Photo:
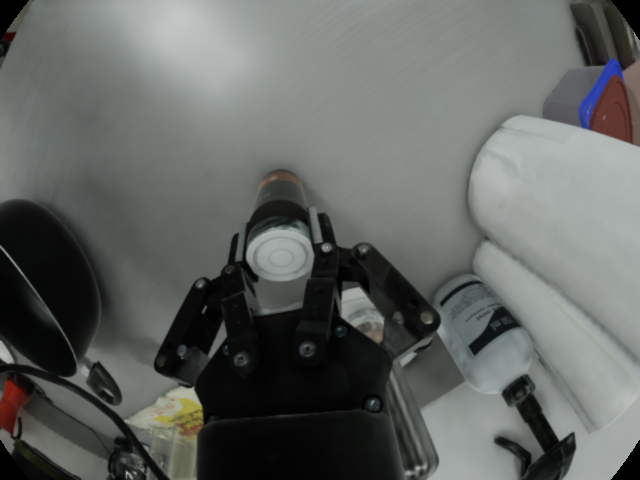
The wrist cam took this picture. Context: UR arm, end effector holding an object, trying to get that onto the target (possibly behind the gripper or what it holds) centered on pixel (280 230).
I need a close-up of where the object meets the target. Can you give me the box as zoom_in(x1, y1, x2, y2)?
zoom_in(230, 170, 350, 290)
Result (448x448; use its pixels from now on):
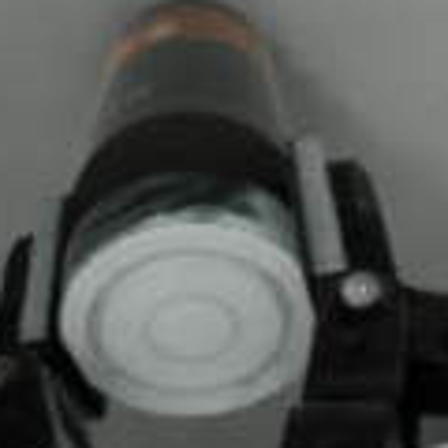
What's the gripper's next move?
Tilt the object's back end 13° to the near side, pivoting on its leading end. Move the object 4.8 mm to the near side. Then slide it straight on.
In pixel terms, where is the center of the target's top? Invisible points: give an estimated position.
[188, 225]
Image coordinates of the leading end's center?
[188, 274]
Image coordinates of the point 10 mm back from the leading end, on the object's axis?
[191, 317]
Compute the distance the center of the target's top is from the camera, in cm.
16.2 cm
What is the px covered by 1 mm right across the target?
6.0
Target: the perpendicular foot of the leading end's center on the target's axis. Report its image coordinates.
[188, 247]
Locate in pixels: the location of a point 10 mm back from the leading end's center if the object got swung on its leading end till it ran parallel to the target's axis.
[188, 305]
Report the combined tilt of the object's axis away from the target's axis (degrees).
13
